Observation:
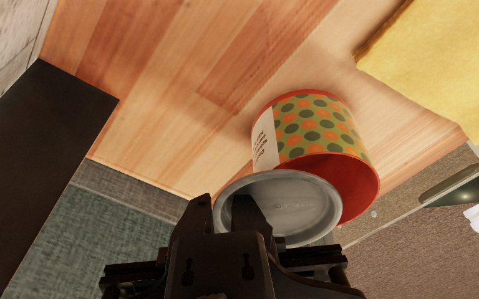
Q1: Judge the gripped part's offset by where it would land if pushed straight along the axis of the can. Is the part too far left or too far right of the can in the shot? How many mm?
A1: Left, 21.5 mm
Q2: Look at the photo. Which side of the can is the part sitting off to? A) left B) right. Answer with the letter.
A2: A
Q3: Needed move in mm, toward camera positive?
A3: 1.4 mm
